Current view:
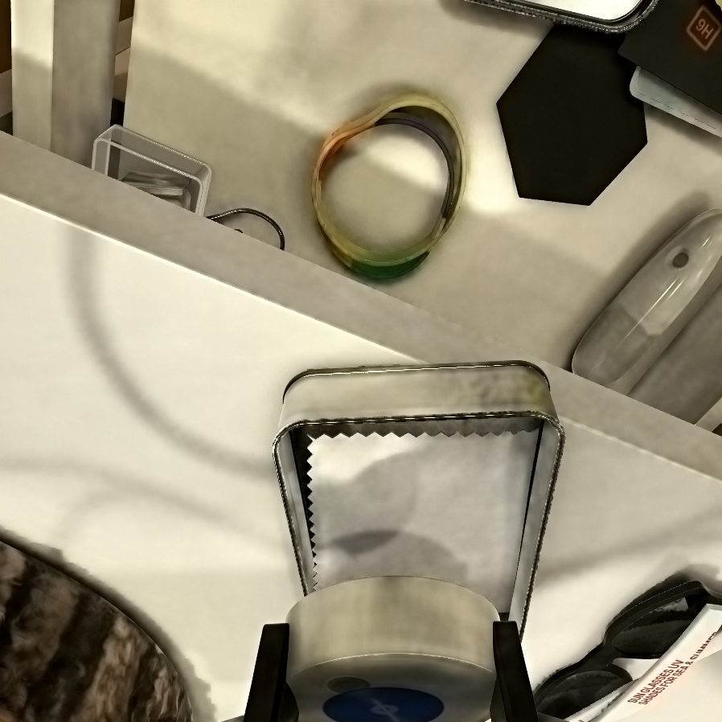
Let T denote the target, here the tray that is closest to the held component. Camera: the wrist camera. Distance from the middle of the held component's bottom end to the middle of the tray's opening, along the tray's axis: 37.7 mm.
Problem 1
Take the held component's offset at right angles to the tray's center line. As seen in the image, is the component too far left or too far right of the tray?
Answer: Too far left

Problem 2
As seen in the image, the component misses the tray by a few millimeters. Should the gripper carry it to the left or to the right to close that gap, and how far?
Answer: To the right, 7.9 mm

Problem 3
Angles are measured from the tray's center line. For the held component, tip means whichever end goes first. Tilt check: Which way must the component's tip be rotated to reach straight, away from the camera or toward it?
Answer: The tip must be rotated 6° away from the camera.

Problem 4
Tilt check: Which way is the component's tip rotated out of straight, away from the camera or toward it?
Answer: The tip is rotated 6° toward the camera.

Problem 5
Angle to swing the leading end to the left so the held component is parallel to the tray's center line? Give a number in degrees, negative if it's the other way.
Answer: -1

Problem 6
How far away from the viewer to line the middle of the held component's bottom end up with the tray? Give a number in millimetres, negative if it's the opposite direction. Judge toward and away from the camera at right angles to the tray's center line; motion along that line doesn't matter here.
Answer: 34.7

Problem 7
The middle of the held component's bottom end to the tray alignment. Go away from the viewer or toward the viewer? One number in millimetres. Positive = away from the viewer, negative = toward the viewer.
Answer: 34.7
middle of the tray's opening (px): x=417, y=593
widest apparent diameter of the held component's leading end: 215 px
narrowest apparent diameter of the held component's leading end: 99 px
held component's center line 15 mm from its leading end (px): x=392, y=684
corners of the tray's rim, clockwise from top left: x=270, y=426, x=567, y=416, x=506, y=696, x=329, y=697
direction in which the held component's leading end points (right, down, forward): [0.00, -0.79, 0.62]
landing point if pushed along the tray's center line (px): x=391, y=525
